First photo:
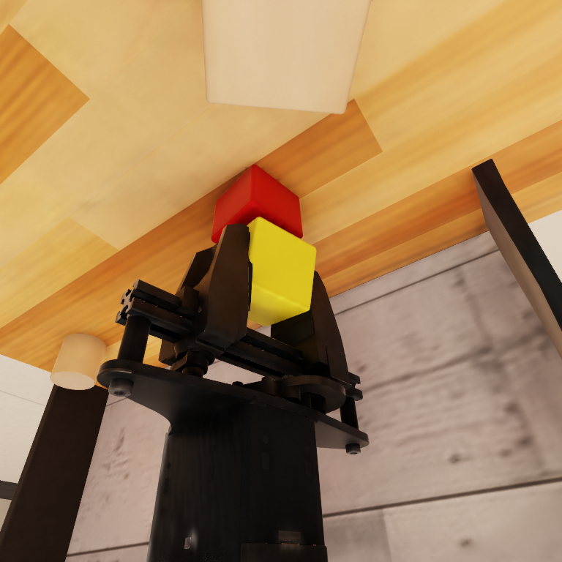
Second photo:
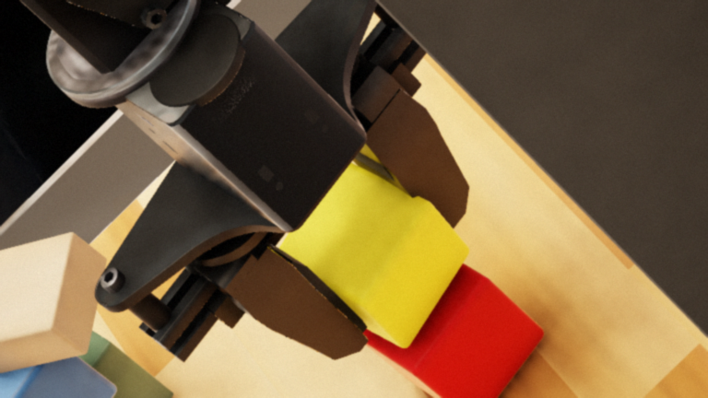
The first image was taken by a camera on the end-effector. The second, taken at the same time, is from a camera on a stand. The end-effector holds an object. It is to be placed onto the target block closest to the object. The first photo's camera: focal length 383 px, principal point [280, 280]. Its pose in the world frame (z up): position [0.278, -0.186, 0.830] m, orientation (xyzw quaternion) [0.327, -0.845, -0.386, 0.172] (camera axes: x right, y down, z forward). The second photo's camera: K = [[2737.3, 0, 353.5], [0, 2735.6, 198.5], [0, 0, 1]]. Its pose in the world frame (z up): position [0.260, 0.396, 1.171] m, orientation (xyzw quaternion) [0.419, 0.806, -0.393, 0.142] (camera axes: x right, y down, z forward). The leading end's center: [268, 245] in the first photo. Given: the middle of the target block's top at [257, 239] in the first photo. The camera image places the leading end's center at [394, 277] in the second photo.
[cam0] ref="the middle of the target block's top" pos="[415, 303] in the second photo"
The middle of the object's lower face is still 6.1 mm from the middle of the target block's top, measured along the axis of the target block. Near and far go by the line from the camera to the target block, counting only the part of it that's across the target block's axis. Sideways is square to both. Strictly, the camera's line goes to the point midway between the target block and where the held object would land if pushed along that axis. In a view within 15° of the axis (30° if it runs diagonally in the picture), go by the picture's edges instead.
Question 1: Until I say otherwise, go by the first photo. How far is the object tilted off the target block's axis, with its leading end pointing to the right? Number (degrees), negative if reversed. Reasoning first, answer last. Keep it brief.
Leading end at [268, 245]
20 mm back along its center line: [261, 286]
If it were straight, that would be at [269, 281]
The difference has a component of 8.3 px to the left
At about 2.53 px/mm, that's 8.3 / 2.53 = 3.3 mm
Its back end leans asin(3.3 / 20) = 9° that way, so its leading end points to the right
Final answer: 9
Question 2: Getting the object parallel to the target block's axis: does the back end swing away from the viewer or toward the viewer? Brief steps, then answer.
Leading end at [268, 245]
20 mm back along its center line: [261, 286]
If it were straight, that would be at [269, 281]
The difference has a component of 6.9 px away from the viewer
At about 1.61 px/mm, that's 6.9 / 1.61 = 4.3 mm
Its back end leans asin(4.3 / 20) = 12° that way, so its leading end points toward the viewer
Final answer: Toward
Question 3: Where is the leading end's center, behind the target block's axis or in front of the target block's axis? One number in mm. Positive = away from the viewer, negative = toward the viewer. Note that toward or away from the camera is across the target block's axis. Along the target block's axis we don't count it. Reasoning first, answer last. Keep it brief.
The first photo: leading end at [268, 245], target block at [257, 239]
The second photo: leading end at [394, 277], target block at [415, 303]
Let g be the gap along the axis, d the offset away from the first photo's camera, and s the offset to the right in the first photo
s ≈ 4.9 mm
In the first photo it looks 2.2 mm out along the axis: 0.69 g + 0.72 d - 0.02 s = 2.2
In the second photo it looks 8.1 mm out along the axis: 0.73 g - 0.45 d + 0.51 s = 8.1
Solving: g = 6.1 mm, d = -2.6 mm
Final answer: -2.6
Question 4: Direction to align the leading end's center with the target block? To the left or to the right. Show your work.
Leading end at [268, 245], target block at [257, 239]
Gap along the axis ≈ 6.1 mm
Pushed straight on, it lands at [268, 235]
Its miss has a component of 11.2 px to the right
Scale that way ≈ 2.29 px/mm
Offset = 11.2 / 2.29 = 4.9 mm
Final answer: Left
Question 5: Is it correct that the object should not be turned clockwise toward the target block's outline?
No
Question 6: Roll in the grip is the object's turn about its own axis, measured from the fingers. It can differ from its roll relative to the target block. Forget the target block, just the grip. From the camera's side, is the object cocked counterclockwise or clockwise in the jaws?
counterclockwise
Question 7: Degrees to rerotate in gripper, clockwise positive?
+6°
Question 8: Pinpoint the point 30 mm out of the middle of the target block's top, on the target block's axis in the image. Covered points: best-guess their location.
[257, 293]
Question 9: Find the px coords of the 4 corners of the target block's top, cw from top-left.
[209, 241], [252, 201], [304, 237], [260, 271]
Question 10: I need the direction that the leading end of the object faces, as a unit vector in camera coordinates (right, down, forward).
[0.13, -0.88, 0.46]
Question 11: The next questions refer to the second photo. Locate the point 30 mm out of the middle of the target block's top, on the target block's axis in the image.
[347, 242]
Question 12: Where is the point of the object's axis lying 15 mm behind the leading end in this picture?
[372, 252]
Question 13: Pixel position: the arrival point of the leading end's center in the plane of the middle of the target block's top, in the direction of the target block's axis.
[408, 289]
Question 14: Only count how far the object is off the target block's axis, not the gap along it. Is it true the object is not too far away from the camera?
No
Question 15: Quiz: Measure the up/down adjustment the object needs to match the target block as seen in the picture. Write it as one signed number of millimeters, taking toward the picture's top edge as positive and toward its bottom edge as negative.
-1.3 mm
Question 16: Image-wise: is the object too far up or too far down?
Too far up
